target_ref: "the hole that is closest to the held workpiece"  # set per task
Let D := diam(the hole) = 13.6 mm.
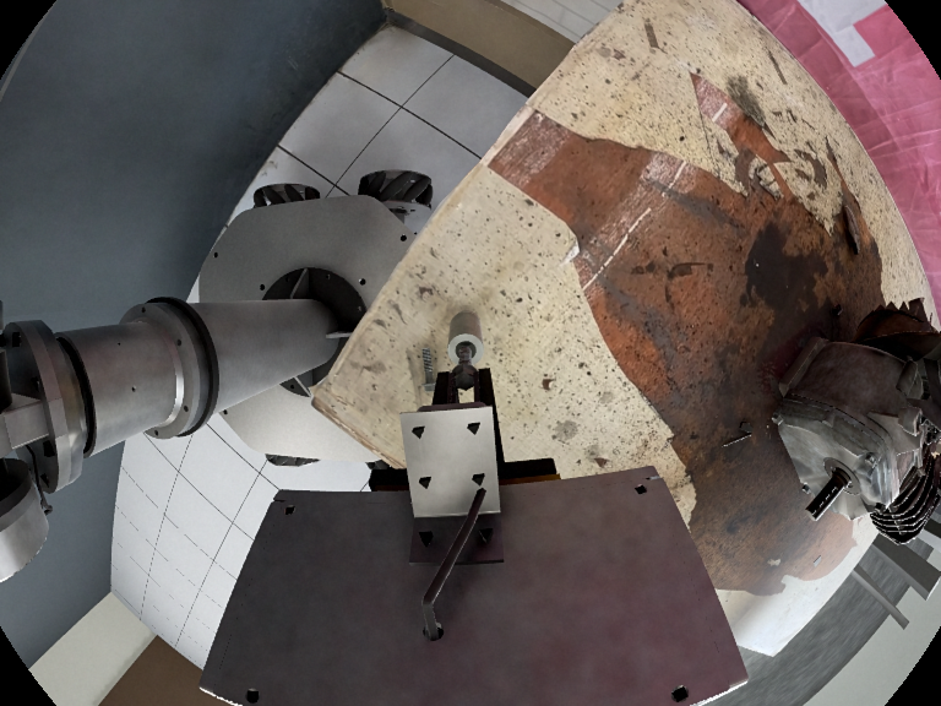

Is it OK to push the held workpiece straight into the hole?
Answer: Yes. It's lined up and straight, so guide it straight in.
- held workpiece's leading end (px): x=465, y=351
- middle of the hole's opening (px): x=465, y=350
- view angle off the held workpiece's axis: 26.3°
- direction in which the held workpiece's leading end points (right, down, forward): [0.00, -0.45, 0.90]
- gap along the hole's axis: 3 mm
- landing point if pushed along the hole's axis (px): x=465, y=350
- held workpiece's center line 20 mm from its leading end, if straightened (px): x=465, y=366
